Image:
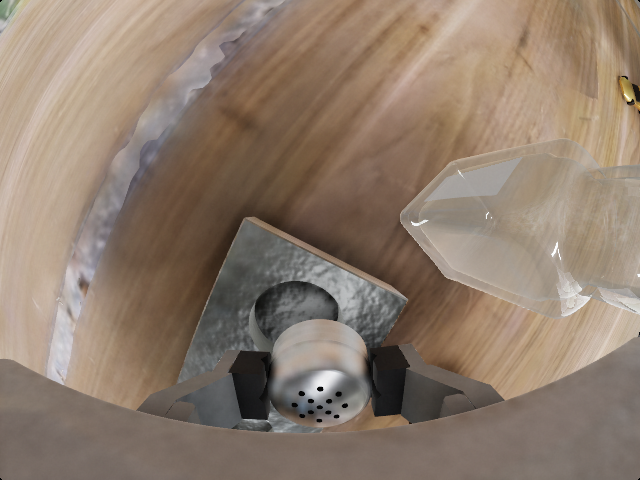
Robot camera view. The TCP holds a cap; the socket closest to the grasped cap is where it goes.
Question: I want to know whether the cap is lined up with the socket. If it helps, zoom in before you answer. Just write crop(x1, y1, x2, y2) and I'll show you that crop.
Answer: crop(210, 200, 470, 460)
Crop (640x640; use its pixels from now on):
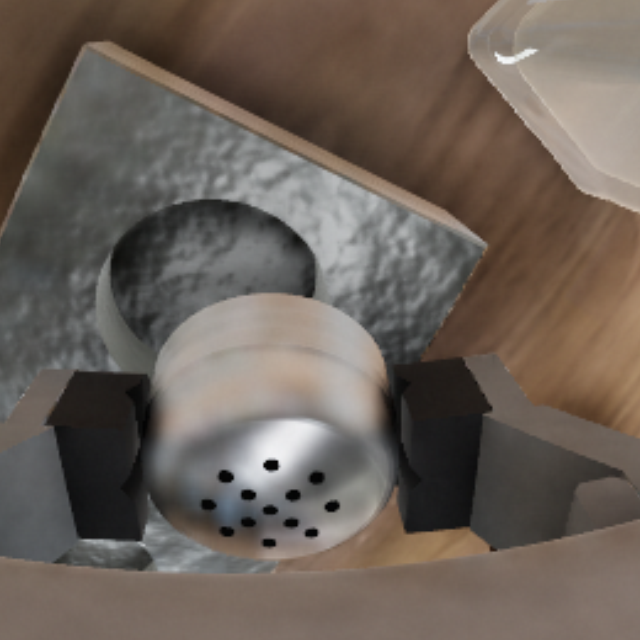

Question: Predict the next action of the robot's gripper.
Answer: Swing the cap's tail end 5 degrees to the right and 8 degrees toward the viewer, pivoting on its leading end. Shift the cap 7.3 mm to the left and 10.4 mm toward the viewer. Then slide it straight in.

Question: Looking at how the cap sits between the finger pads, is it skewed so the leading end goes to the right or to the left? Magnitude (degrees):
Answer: 0 degrees
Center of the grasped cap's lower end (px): x=270, y=391
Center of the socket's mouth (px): x=212, y=311
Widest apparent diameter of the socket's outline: 233 px
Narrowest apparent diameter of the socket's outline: 210 px
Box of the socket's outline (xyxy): [96, 199, 328, 409]
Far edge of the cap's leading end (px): x=275, y=471
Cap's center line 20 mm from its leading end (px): x=270, y=494
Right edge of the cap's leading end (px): x=386, y=385
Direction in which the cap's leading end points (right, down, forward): [0.00, -0.24, 0.97]
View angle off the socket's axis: 24 degrees
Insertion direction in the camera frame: [-0.07, -0.10, 0.99]
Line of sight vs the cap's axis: 39 degrees
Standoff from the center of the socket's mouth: 6.0 mm
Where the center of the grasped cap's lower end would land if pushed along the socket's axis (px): x=267, y=371
